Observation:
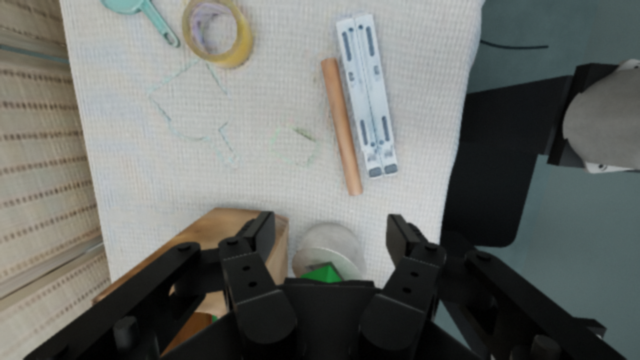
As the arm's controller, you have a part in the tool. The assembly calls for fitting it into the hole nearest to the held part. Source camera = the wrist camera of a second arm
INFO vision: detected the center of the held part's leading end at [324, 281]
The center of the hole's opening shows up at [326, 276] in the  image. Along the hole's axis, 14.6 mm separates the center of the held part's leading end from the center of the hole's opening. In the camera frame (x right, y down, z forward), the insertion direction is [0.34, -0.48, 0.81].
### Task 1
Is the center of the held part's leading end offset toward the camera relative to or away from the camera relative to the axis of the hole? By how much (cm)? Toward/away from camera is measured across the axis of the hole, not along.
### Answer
Unclear from this view: probably between 0.9 cm toward and 0.4 cm away. I'd look again from closer, or from another side.

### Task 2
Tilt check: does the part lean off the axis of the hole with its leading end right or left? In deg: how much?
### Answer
left, 10°

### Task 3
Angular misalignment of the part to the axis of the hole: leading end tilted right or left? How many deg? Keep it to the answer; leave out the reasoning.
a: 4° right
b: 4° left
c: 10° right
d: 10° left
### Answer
d

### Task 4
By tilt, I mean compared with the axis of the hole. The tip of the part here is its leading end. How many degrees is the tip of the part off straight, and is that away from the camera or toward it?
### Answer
5°, away from the camera

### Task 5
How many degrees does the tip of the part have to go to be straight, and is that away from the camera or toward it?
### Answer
5°, toward the camera

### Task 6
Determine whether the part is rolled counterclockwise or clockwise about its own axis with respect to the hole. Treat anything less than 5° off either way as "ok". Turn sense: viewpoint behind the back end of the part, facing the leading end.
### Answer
ok

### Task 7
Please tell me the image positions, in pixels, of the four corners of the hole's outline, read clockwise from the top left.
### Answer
[304, 266], [331, 261], [348, 286], [321, 289]

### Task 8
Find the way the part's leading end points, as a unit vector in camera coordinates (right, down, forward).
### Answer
[0.16, -0.46, 0.87]

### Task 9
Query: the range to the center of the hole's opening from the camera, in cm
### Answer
48.9 cm

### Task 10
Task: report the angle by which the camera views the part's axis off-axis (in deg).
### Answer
51°

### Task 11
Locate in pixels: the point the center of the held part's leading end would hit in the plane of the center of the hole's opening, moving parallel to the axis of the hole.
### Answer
[326, 275]
